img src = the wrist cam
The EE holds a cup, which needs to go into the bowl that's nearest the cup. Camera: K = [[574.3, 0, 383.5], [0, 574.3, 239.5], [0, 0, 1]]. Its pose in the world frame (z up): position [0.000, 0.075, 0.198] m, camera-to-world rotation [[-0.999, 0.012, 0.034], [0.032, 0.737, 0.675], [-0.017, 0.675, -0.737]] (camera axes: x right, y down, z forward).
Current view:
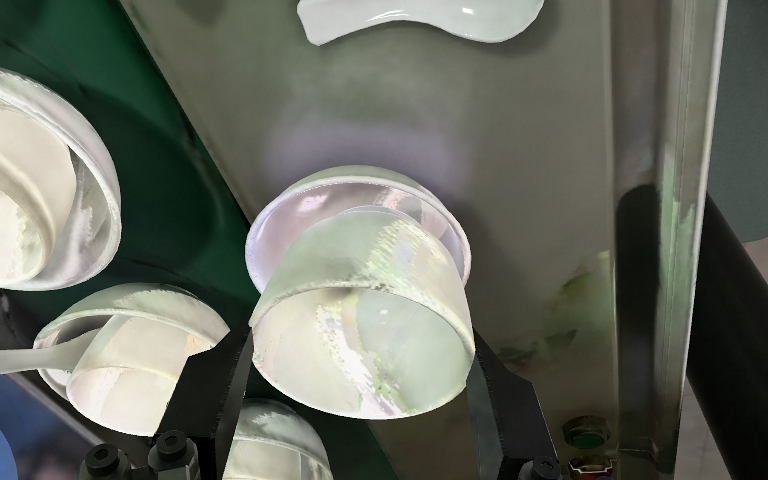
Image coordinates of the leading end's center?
(375, 248)
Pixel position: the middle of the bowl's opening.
(358, 268)
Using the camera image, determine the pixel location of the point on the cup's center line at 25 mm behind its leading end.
(368, 299)
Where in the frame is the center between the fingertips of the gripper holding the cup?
(362, 318)
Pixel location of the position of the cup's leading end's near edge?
(378, 204)
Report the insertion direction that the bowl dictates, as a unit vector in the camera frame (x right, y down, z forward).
[0.02, -0.68, 0.74]
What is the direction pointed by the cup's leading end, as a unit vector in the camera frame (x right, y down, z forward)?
[0.09, -0.68, 0.73]
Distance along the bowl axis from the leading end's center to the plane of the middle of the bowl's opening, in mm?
4.0 mm
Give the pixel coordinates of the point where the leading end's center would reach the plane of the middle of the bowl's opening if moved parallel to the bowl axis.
(376, 240)
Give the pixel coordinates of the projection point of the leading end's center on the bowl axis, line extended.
(357, 275)
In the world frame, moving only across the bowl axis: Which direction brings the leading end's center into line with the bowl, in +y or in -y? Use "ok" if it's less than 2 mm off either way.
+y
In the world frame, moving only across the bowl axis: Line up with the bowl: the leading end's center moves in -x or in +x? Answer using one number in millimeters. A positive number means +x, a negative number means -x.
7.7
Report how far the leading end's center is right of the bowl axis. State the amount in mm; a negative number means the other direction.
6.3
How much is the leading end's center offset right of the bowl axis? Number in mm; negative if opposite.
6.3
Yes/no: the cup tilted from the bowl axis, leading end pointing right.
yes
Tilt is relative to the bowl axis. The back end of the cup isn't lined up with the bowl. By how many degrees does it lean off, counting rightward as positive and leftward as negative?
-4°
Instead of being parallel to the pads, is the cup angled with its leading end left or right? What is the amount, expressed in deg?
4 degrees right
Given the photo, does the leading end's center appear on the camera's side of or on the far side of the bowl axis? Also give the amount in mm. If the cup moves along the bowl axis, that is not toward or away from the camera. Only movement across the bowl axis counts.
15.3 mm to the camera's side
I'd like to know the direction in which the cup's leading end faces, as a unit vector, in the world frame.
[-0.07, -0.01, -1.00]
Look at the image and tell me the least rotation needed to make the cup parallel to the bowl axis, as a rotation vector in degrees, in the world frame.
[0, -4, 0]
